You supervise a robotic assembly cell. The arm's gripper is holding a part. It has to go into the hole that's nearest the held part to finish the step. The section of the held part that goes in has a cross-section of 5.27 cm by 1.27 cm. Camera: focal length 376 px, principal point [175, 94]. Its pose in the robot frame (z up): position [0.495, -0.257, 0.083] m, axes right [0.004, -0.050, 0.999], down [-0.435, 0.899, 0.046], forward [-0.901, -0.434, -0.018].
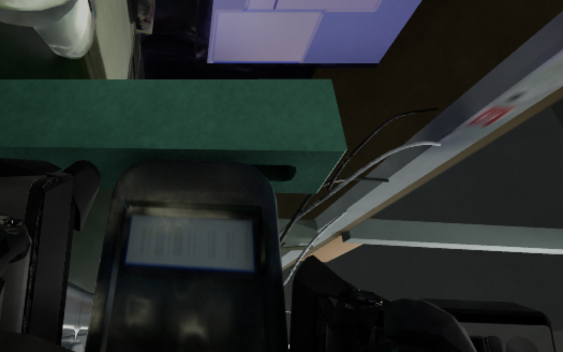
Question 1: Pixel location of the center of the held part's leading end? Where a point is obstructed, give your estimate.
[194, 163]
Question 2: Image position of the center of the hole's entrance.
[217, 172]
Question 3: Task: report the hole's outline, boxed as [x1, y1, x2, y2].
[139, 162, 299, 182]
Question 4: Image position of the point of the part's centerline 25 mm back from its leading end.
[190, 238]
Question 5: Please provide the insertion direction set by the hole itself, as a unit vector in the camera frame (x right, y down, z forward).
[0.05, -0.83, 0.56]
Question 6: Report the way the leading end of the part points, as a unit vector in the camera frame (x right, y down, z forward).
[0.07, -0.81, 0.58]
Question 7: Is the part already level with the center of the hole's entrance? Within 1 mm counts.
yes
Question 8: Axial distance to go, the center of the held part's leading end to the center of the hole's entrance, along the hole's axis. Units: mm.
0.8 mm
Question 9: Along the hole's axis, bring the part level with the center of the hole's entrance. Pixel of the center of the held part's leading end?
[194, 161]
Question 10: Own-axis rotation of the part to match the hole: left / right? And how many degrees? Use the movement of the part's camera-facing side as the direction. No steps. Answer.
1° right
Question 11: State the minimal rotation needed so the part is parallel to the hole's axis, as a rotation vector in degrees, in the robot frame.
[1, 0, 1]
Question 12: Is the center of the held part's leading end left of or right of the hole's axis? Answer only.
left
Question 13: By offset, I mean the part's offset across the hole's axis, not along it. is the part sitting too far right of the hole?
no
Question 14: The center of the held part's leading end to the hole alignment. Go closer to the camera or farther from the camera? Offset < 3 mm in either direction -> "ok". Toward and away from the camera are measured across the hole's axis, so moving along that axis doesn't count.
farther
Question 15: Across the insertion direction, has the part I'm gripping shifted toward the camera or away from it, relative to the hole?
It has shifted toward the camera.
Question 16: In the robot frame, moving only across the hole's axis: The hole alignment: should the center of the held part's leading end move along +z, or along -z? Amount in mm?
9.0 mm +z
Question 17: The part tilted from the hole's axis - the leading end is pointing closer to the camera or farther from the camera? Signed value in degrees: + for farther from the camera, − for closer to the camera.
+1
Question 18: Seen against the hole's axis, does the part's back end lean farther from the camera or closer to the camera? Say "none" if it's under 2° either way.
none
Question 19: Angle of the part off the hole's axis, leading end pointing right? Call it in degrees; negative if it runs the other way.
+1
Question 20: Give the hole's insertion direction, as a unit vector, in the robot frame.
[-0.15, -0.99, 0.00]
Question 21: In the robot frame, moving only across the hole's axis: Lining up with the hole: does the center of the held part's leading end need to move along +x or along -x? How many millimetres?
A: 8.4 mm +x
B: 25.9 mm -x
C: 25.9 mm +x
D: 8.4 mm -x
D
